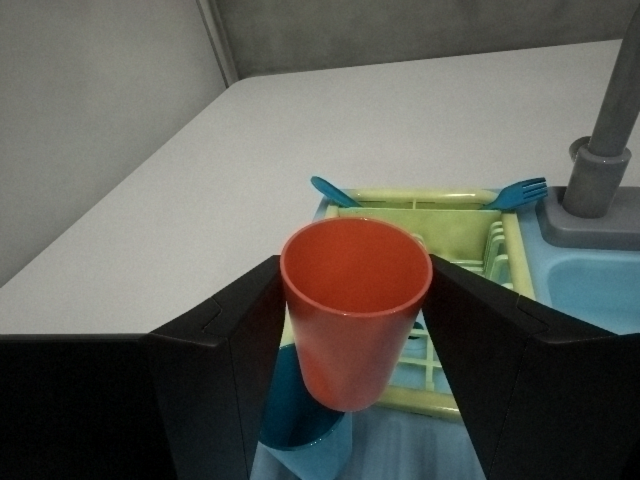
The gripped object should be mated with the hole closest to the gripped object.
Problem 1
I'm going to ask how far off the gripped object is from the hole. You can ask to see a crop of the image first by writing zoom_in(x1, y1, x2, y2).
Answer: zoom_in(180, 130, 530, 480)
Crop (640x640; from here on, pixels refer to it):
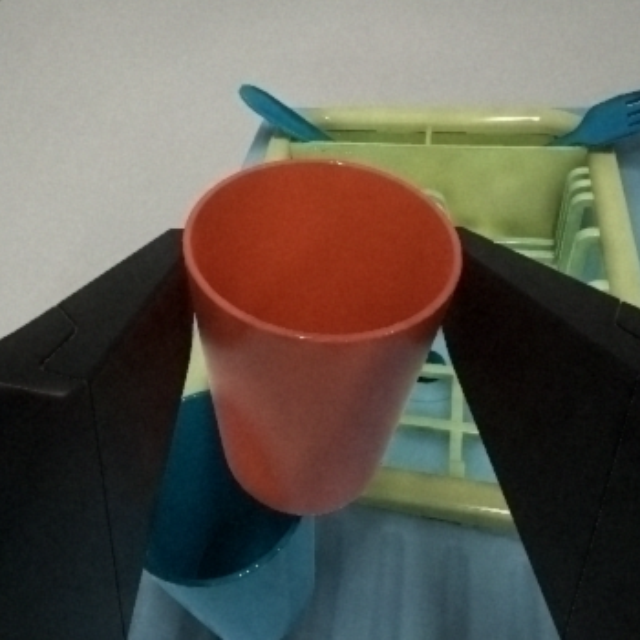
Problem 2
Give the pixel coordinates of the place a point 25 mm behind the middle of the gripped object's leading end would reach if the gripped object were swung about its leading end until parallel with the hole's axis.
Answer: (283, 365)
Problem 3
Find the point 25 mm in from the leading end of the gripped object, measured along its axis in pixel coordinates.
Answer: (309, 357)
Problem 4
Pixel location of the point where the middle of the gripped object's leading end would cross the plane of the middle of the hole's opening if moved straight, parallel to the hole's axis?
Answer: (305, 454)
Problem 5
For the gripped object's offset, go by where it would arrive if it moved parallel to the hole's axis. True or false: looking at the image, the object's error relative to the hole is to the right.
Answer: True
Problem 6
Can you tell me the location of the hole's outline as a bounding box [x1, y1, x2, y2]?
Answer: [118, 392, 304, 578]
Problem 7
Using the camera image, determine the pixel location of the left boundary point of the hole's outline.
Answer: (118, 512)
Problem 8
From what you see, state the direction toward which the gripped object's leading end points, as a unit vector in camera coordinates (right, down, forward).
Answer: [-0.01, 0.79, 0.61]
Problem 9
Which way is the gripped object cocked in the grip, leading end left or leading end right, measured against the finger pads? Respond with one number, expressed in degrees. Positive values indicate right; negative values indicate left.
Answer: -1
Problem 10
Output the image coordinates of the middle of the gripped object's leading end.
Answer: (301, 440)
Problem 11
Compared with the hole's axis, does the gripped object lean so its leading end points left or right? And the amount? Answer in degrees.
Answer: Left, 11 degrees
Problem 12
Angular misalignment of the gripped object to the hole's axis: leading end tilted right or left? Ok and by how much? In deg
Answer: Left, 11 degrees
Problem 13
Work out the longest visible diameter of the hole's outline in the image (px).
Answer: 198 px
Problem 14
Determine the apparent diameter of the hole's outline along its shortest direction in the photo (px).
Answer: 173 px
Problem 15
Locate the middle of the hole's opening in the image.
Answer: (210, 475)
